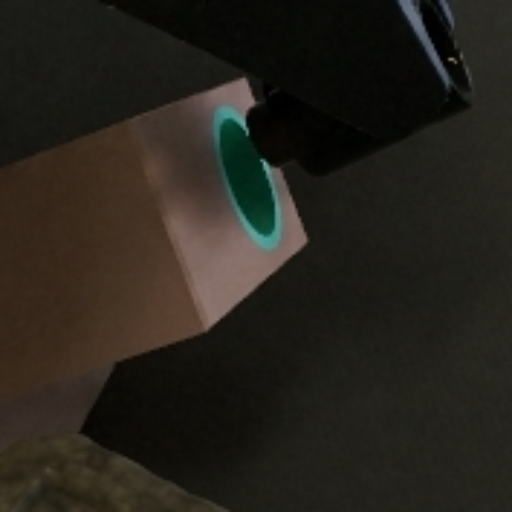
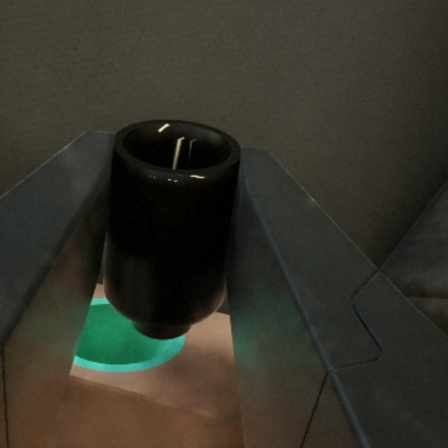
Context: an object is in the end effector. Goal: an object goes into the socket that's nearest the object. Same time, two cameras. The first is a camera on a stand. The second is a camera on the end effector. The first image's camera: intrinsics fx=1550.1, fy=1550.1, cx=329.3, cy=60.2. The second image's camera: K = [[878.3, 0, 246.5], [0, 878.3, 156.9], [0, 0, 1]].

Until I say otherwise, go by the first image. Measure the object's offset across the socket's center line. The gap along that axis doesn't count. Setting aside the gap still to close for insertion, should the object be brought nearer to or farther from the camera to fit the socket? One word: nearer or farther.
farther

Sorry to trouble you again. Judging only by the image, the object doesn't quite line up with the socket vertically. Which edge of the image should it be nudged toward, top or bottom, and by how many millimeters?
Bottom, 4.4 mm

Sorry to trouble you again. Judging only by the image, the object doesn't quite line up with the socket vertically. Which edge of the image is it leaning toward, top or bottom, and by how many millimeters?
Top, 4.4 mm

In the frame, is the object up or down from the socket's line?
It's up from the line in the frame.

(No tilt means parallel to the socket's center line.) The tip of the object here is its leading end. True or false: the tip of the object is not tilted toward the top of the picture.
True

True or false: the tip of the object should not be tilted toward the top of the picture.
False
